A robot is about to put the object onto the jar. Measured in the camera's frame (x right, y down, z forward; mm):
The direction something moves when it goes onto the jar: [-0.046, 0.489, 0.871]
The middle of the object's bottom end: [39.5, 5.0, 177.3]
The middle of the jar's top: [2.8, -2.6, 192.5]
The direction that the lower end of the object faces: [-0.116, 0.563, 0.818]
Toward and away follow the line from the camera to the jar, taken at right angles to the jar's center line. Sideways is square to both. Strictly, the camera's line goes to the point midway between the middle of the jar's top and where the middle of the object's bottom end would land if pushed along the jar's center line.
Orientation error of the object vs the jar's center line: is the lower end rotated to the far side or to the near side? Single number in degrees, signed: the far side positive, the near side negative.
-6

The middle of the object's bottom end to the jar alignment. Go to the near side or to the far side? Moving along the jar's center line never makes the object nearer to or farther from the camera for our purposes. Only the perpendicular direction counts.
Far side

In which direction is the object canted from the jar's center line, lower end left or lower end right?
Left

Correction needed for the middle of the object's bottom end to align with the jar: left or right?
Left
